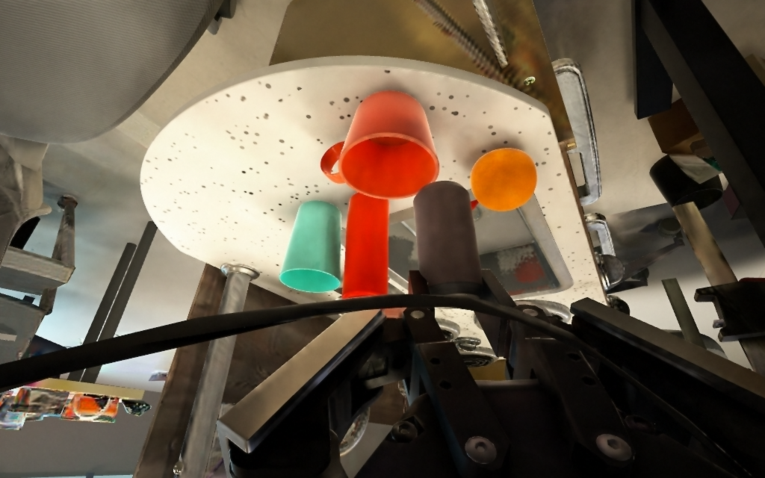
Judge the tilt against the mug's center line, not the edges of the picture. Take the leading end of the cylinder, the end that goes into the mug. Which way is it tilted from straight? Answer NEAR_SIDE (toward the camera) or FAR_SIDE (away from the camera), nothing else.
NEAR_SIDE
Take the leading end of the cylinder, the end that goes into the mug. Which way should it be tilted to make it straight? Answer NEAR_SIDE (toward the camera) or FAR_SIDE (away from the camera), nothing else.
FAR_SIDE
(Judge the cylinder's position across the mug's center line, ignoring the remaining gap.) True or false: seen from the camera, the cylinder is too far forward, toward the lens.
True
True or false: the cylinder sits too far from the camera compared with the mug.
False
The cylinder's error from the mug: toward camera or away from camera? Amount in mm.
Toward camera, 16 mm.
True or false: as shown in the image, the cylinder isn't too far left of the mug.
True
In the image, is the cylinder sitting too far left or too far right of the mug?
Right
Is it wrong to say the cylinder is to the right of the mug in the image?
No
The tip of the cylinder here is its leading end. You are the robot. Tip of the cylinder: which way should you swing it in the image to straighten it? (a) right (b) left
a
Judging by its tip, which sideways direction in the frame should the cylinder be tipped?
Right
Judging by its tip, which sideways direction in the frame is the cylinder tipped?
Left
